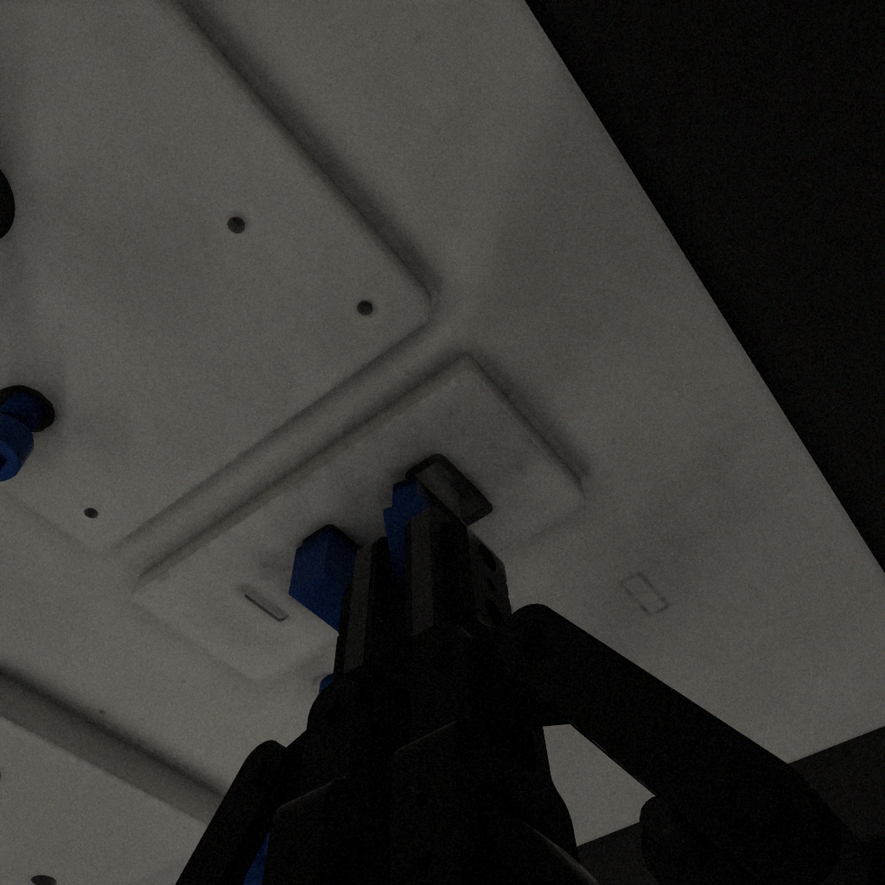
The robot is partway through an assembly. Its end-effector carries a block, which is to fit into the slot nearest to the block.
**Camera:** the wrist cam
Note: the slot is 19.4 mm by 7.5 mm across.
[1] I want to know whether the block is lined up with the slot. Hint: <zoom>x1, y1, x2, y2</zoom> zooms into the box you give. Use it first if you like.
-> <zoom>290, 360, 530, 600</zoom>
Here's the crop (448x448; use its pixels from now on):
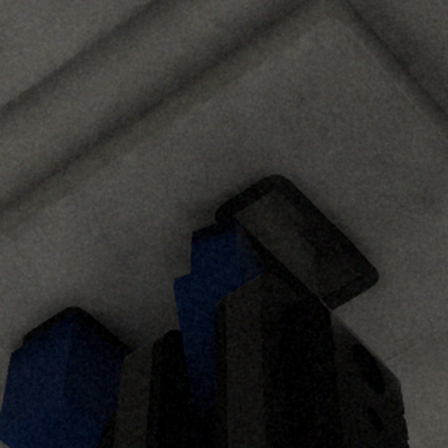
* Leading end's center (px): (241, 271)
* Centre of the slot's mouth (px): (298, 246)
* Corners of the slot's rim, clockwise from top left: (230, 216), (276, 187), (364, 276), (319, 302)
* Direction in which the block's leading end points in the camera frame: [-0.03, -0.59, 0.80]
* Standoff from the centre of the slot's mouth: 0.4 mm
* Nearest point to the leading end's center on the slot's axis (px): (298, 248)
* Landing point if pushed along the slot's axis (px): (241, 269)
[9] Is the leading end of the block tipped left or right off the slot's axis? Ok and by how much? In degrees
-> 0°
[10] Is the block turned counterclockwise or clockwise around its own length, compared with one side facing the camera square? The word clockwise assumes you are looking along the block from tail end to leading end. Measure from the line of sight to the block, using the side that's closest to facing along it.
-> Counterclockwise
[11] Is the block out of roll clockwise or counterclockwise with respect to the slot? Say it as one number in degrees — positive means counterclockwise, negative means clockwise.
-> -14
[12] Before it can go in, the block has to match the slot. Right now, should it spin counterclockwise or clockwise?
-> counterclockwise
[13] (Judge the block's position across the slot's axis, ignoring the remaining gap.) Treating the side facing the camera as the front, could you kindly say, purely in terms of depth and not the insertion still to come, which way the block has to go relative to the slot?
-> Toward the front
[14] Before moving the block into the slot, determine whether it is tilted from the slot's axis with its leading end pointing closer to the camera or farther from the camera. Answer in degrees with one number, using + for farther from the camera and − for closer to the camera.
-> 0
